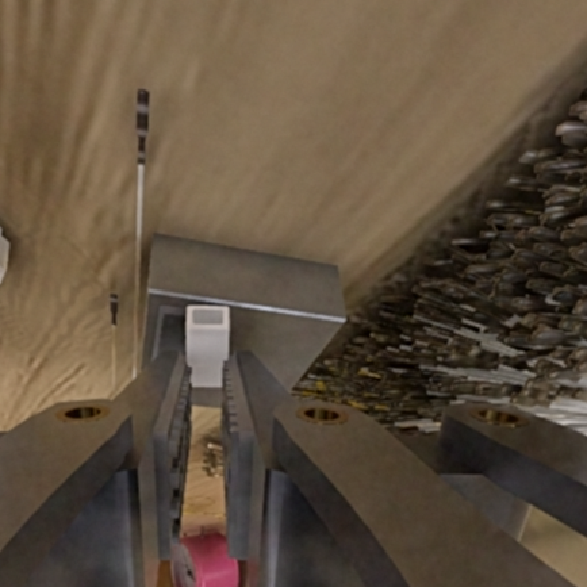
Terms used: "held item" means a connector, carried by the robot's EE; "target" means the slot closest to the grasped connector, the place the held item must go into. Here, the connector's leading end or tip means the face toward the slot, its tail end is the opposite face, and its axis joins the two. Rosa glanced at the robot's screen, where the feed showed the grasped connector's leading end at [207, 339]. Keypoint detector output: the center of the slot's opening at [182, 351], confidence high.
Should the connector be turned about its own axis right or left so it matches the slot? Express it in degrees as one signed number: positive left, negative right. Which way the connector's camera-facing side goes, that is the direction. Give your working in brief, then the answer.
Across its leading end, its midline runs from [188, 339] to [226, 340]
Matched to the slot, that would run from [189, 337] to [225, 342]
So it's rolled about 11° left
Answer: -11

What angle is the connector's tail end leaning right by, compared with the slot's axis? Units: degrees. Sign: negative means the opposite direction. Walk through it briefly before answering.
Leading end at [207, 339]
10 mm back along its center line: [207, 372]
If it were straight, that would be at [207, 372]
The difference has a component of 0.1 px left
At about 3.93 px/mm, that's 0.1 / 3.93 = 0.0 mm
Its tail end leans asin(0.0 / 10) = 0° that way
Answer: 0

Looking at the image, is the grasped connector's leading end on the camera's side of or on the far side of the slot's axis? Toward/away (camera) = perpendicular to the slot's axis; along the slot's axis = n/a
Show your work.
Leading end at [207, 339], slot at [182, 351]
Gap along the axis ≈ 3.4 mm
Pushed straight in, it lands at [207, 329]
Its miss has a component of 22.7 px towards the camera
Scale that way ≈ 2.16 px/mm
Offset = 22.7 / 2.16 = 10.5 mm
Answer: Camera's side

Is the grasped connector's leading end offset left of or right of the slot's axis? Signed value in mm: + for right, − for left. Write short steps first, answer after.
Leading end at [207, 339], slot at [182, 351]
Gap along the axis ≈ 3.4 mm
Pushed straight in, it lands at [207, 329]
Its miss has a component of 24.6 px right
Scale that way ≈ 3.59 px/mm
Offset = 24.6 / 3.59 = 6.9 mm
Answer: 6.9

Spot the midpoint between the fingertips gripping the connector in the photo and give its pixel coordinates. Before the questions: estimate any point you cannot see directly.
[207, 397]

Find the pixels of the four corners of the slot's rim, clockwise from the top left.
[163, 312], [218, 320], [197, 380], [153, 375]

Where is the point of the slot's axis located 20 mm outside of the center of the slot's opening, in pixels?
[180, 413]
